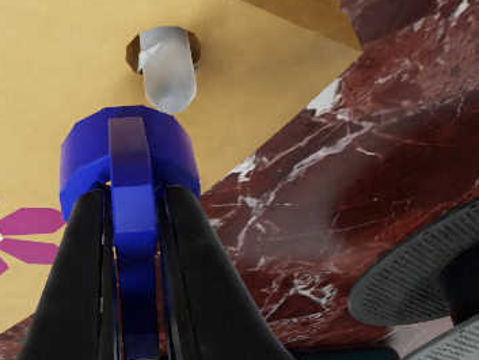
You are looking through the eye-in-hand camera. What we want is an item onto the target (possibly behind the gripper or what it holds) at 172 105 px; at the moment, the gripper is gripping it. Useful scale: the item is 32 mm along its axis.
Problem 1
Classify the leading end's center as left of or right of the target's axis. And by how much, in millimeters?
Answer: left, 8.6 mm
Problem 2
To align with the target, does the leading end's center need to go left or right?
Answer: right
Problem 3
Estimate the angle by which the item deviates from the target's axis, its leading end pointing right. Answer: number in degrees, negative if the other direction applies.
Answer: -1
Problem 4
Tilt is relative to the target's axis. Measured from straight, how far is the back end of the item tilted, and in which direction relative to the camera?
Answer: 13°, toward the camera
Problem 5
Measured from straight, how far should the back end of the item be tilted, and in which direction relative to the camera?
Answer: 13°, away from the camera
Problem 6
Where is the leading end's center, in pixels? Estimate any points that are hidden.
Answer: (126, 152)
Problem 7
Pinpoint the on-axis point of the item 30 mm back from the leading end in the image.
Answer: (138, 292)
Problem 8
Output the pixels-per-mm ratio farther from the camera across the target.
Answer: 3.5
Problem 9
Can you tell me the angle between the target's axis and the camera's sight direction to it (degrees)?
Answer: 51°
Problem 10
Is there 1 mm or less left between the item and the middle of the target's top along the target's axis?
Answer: no
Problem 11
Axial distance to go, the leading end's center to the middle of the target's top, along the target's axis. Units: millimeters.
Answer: 10.1 mm
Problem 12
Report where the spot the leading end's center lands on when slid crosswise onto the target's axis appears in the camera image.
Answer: (178, 150)
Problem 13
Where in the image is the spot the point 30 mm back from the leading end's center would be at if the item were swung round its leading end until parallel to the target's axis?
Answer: (137, 315)
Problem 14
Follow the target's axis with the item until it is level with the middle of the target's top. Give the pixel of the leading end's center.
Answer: (123, 107)
